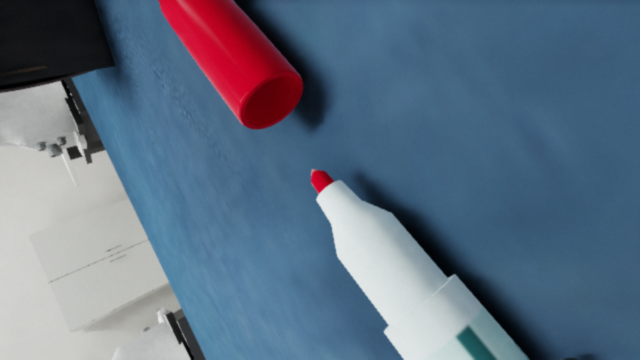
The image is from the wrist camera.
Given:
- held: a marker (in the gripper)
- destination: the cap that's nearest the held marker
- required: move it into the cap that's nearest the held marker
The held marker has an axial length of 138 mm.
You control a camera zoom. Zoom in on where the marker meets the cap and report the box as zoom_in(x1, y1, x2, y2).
zoom_in(170, 40, 430, 300)
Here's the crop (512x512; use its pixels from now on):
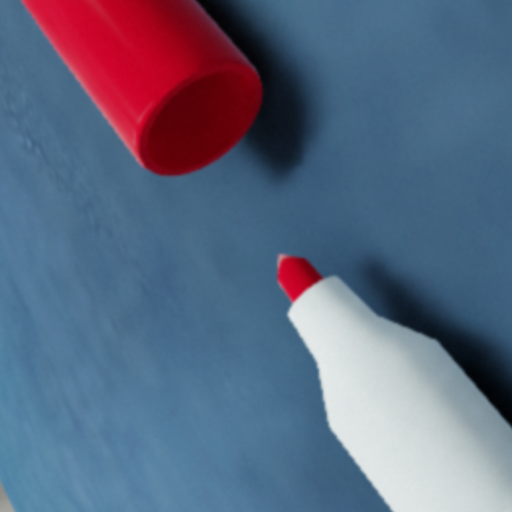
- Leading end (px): (279, 254)
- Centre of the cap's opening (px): (202, 123)
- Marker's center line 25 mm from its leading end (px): (425, 436)
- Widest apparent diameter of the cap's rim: 126 px
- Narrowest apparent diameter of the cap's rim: 73 px
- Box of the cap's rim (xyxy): [146, 71, 254, 169]
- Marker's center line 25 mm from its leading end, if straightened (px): (423, 437)
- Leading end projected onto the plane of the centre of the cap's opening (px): (198, 152)
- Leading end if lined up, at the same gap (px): (287, 228)
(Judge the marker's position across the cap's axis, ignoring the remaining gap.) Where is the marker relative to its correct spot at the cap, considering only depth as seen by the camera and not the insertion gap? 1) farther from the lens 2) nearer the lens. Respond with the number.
1
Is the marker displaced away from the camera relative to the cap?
Yes
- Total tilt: 0.6°
